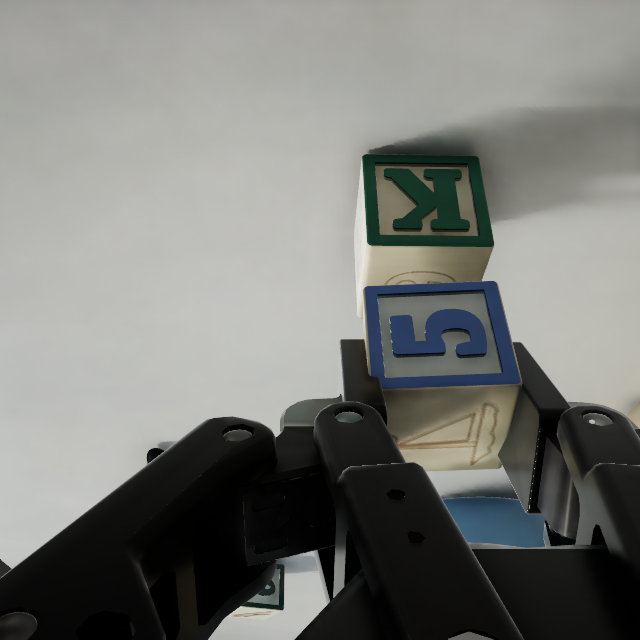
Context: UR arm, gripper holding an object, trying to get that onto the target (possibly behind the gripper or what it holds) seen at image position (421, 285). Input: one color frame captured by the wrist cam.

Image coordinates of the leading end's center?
[426, 328]
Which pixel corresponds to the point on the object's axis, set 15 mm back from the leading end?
[433, 379]
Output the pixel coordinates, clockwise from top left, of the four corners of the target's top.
[366, 244], [496, 246], [469, 321], [356, 320]
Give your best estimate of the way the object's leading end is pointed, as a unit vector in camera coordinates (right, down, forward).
[-0.01, -0.74, 0.68]
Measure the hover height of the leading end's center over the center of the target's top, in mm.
12.8
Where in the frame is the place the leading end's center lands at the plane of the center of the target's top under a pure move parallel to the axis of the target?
[421, 285]
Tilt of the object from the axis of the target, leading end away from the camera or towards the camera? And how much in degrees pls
9 degrees away
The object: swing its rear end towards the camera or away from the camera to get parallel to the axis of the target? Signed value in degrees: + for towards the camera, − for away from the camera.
-9
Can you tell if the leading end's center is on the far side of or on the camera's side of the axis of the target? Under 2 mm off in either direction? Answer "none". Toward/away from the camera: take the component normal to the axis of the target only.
none
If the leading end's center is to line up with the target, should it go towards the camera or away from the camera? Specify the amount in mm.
0.3 mm away
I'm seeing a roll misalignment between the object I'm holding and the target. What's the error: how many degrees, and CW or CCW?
4° CCW
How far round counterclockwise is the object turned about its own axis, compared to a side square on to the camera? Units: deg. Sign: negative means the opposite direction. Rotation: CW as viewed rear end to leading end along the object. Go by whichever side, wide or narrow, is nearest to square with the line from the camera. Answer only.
-9
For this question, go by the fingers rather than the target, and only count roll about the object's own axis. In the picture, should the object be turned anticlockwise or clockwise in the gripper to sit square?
clockwise
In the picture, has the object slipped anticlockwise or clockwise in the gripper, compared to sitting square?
anticlockwise
